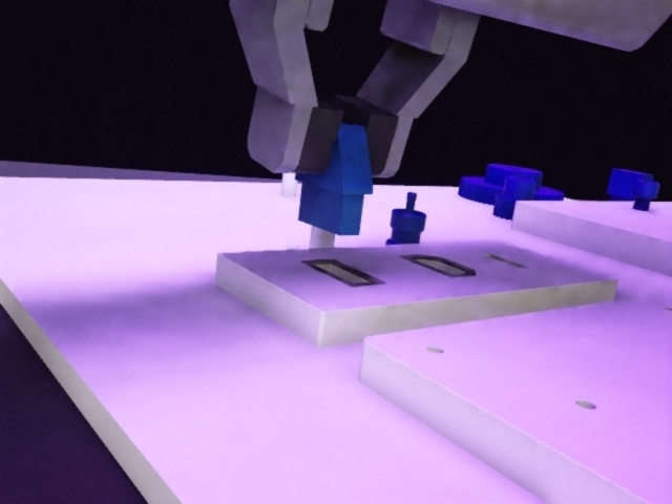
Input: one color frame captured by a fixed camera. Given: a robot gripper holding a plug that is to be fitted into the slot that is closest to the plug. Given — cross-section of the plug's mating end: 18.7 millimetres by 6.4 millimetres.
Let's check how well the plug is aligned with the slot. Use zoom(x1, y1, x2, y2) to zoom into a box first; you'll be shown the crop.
zoom(240, 80, 480, 320)
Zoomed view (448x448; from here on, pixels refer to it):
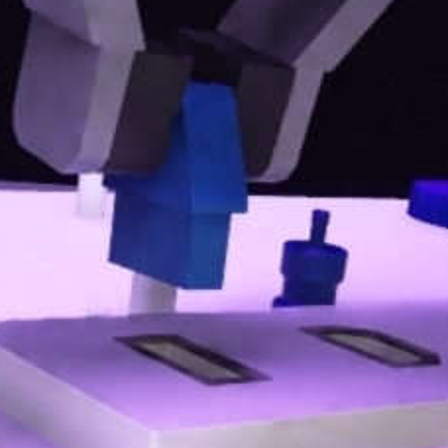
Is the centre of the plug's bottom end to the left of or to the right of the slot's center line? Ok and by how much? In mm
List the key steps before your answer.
Bottom at (163, 275), slot at (189, 357)
Gap along the axis ≈ 11.6 mm
Pushed straight in, it lands at (153, 354)
Its miss has a component of 36.2 px to the left
Scale that way ≈ 7.06 px/mm
Offset = 36.2 / 7.06 = 5.1 mm
Final answer: 5.1 mm left
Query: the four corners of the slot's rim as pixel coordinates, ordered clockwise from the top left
(129, 340), (170, 338), (253, 376), (210, 379)
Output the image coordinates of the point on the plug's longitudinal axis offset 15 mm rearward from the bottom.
(175, 168)
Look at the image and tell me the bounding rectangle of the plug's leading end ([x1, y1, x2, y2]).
[107, 260, 222, 290]
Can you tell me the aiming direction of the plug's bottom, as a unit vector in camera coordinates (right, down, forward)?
[-0.11, 0.97, 0.22]
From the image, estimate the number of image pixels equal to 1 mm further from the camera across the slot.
1.8
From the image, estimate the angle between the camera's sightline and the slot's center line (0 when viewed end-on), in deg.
75
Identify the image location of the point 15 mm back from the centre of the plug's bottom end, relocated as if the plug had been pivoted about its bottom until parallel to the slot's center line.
(177, 168)
